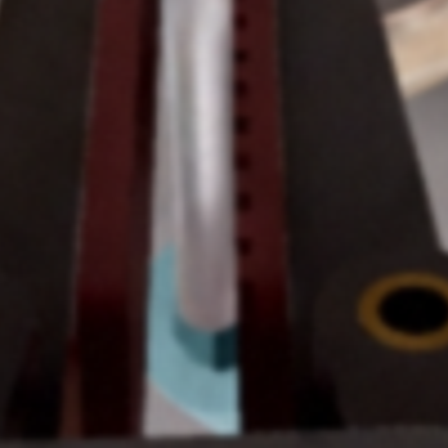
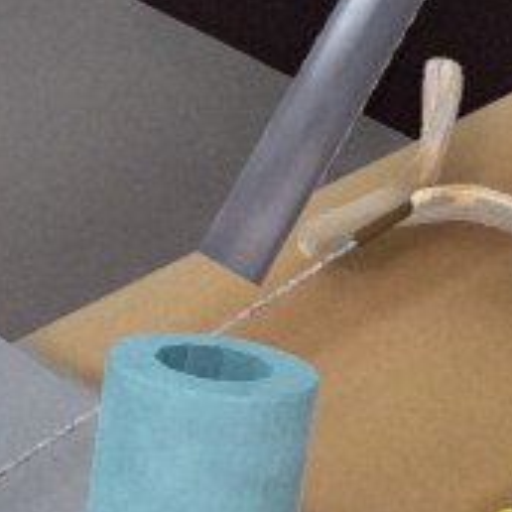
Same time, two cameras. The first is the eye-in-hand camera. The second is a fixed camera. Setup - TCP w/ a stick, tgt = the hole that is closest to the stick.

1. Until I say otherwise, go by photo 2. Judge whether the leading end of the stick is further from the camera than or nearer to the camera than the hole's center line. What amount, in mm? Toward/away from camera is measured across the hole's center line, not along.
0.3 mm nearer
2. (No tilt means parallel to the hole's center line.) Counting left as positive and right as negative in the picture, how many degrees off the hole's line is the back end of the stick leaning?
-21°
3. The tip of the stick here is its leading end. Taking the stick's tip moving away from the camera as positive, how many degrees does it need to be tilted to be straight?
11°
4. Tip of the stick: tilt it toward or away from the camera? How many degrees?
Away, 11°
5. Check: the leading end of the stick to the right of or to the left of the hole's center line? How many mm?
0.1 mm right
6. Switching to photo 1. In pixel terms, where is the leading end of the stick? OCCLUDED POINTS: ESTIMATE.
[210, 303]
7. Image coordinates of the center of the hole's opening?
[223, 316]
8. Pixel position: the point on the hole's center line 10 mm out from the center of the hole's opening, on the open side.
[206, 300]
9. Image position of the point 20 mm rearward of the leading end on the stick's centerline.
[206, 192]
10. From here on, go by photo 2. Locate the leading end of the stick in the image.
[228, 270]
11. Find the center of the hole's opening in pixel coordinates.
[214, 362]
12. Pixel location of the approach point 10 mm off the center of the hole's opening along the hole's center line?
[229, 260]
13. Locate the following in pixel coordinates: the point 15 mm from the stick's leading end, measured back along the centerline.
[307, 131]
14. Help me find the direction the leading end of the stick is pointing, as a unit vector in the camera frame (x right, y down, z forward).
[-0.49, 0.87, -0.01]
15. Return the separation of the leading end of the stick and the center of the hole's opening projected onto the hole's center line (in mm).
9.1
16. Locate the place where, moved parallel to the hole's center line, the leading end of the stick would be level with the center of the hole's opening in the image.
[215, 363]
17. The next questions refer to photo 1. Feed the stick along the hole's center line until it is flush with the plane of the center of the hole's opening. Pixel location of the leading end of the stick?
[225, 317]
